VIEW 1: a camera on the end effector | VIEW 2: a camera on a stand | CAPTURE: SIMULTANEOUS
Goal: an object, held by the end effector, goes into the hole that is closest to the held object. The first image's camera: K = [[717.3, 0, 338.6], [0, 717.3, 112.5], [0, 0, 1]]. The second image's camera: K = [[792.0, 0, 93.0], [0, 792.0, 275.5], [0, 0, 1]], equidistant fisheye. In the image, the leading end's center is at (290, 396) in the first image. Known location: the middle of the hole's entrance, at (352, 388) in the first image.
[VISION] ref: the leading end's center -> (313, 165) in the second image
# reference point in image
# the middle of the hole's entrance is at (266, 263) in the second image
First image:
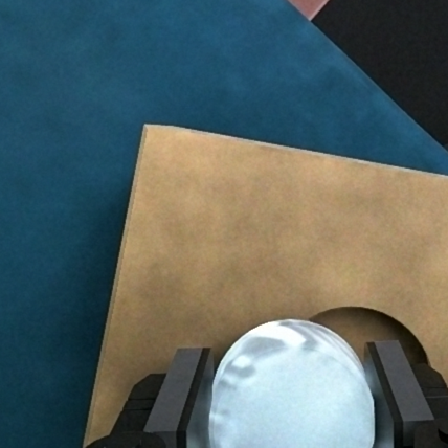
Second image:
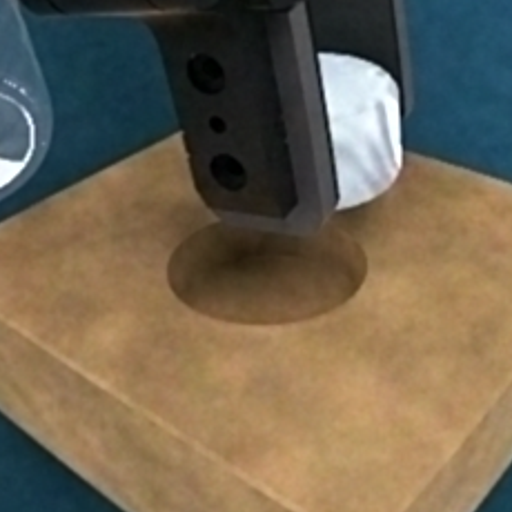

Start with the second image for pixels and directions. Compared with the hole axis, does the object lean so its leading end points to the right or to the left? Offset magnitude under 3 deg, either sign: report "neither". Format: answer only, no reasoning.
neither

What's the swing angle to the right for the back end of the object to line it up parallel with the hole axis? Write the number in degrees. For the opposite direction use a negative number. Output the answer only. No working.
1

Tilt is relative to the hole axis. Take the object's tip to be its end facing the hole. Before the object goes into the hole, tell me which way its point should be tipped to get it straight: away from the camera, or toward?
Toward

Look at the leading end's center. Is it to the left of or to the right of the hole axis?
right

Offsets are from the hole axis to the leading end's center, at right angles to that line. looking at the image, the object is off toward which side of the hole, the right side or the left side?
the right side

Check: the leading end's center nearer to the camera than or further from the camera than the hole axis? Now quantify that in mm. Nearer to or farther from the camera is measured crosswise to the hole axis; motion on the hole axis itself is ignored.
further, 9.9 mm

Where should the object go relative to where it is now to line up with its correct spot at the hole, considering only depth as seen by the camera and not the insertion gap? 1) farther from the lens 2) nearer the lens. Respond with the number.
2

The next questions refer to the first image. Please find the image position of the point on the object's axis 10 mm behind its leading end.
(290, 414)

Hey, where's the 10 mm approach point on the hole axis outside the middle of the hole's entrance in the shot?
(353, 405)

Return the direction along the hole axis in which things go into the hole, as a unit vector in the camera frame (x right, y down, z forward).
[0.00, 0.03, 1.00]

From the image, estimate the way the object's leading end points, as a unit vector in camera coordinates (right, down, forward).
[-0.06, 0.04, 1.00]

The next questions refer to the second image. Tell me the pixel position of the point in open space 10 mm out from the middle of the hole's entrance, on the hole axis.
(264, 216)

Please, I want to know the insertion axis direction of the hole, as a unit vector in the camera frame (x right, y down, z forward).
[0.15, 0.83, 0.54]

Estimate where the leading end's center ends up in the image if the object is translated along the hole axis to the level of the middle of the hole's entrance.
(314, 234)

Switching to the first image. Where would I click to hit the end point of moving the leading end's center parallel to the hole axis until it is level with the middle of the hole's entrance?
(294, 373)
